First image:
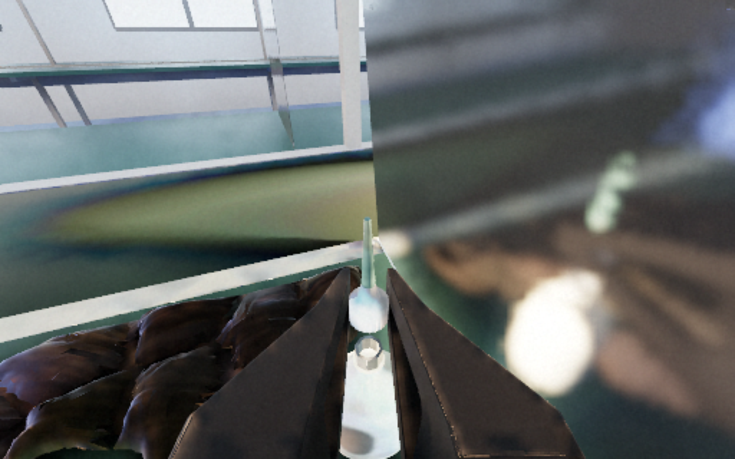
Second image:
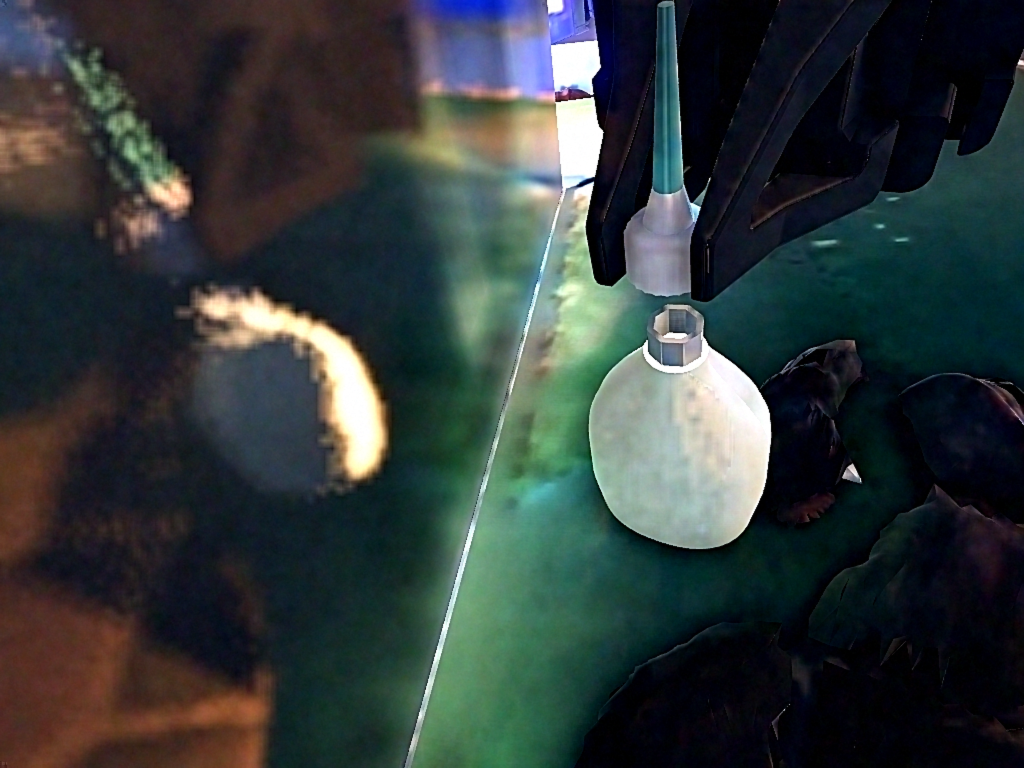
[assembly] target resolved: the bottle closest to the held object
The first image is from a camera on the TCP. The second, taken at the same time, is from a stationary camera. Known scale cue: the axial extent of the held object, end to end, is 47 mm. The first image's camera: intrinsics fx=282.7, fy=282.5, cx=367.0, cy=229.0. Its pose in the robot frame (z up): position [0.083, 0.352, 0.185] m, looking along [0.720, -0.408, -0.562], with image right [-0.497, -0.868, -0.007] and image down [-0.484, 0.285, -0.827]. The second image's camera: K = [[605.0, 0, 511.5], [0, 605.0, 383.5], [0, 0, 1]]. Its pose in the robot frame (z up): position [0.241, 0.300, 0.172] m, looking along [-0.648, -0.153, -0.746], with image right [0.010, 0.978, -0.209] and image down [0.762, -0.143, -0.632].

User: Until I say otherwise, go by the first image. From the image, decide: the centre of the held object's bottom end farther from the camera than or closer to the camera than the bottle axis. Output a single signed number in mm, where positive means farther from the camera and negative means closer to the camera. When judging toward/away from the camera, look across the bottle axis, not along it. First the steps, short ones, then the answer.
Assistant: The first image: bottom at [368, 316], bottle at [368, 347]
The second image: bottom at [668, 269], bottle at [675, 323]
Let g be the gap along the axis, d the offset away from the first image's camera, and s the offset to the right in the first image
s ≈ 0.2 mm
In the first image it looks 11.8 mm out along the axis: 0.55 g + 0.84 d = 11.8
In the second image it looks 10.5 mm out along the axis: 0.7 g - 0.67 d + 0.24 s = 10.5
Solving: g = 17.4 mm, d = 2.6 mm
Answer: 2.6
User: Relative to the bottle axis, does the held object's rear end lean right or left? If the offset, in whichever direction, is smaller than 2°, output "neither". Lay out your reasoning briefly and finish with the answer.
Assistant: Bottom at [368, 316]
30 mm back along its center line: [367, 259]
If it were straight, that would be at [368, 259]
The difference has a component of 0.6 px left
At about 2.89 px/mm, that's 0.6 / 2.89 = 0.2 mm
Its rear end leans asin(0.2 / 30) = 0° that way
Answer: neither
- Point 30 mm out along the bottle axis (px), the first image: [368, 300]
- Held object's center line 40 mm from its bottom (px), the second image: [666, 55]
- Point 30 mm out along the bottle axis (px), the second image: [673, 205]
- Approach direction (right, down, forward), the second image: [0.21, 0.63, 0.75]
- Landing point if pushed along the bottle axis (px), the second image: [670, 331]
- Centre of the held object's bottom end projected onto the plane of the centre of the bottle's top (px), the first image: [369, 342]
